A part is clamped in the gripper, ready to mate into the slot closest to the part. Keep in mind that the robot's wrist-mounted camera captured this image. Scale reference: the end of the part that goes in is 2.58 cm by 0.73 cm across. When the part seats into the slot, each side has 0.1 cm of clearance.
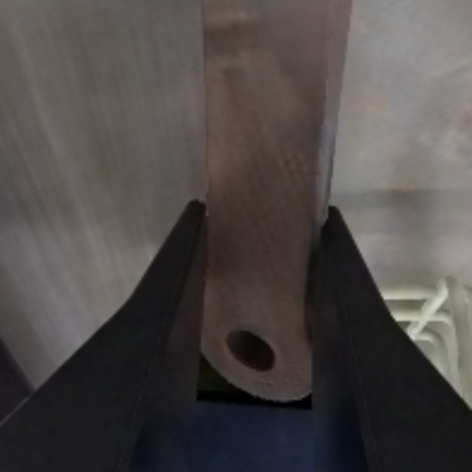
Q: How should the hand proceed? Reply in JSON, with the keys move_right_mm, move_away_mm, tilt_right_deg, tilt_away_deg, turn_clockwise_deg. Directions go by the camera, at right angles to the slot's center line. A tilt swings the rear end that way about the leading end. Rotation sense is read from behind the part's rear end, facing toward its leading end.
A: {"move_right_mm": 0.1, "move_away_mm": 2.8, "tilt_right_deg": 0, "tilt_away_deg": -12, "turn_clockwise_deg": -23}
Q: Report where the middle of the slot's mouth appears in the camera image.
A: [258, 383]
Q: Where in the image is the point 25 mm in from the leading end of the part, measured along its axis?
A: [262, 291]
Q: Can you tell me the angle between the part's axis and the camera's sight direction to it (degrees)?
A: 37
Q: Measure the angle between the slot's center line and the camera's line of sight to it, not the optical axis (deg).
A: 25
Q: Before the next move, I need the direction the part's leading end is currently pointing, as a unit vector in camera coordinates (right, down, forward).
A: [0.02, 0.78, 0.63]
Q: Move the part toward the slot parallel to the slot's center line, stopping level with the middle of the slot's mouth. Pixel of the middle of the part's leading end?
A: [257, 396]
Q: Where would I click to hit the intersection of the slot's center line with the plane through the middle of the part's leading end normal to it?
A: [259, 368]
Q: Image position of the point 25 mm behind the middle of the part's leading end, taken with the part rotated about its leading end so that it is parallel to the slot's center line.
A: [262, 316]
